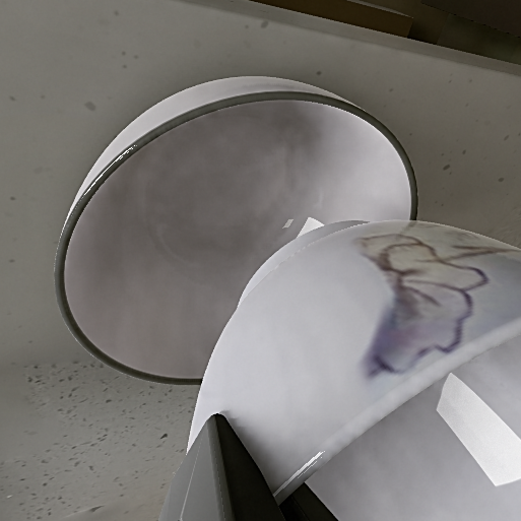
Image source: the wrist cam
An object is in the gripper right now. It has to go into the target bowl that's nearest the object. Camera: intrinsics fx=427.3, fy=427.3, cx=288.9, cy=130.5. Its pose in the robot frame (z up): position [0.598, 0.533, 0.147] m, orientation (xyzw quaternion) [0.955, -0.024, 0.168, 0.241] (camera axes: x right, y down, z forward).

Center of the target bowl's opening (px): (261, 262)
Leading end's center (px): (323, 295)
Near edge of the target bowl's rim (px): (188, 120)
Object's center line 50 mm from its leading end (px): (426, 467)
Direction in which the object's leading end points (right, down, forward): [-0.38, -0.43, 0.82]
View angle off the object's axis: 55°
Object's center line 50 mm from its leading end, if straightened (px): (416, 473)
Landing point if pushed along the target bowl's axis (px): (313, 276)
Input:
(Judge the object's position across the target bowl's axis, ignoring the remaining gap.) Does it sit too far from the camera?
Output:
Yes.
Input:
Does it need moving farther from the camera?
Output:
No.
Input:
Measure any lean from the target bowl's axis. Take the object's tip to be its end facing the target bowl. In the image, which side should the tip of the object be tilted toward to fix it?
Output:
Right
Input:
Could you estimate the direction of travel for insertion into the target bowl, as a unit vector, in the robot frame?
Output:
[0.00, 0.00, -1.00]
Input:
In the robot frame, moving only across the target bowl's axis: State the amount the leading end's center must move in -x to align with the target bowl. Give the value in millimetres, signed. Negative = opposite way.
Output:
18.0
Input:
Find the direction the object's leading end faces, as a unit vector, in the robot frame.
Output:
[-0.05, -0.01, -1.00]
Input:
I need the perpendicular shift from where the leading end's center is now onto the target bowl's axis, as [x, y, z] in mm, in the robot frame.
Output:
[-18.0, 11.4, 0.0]
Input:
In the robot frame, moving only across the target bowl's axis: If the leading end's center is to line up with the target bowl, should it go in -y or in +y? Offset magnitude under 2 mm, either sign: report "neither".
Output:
+y
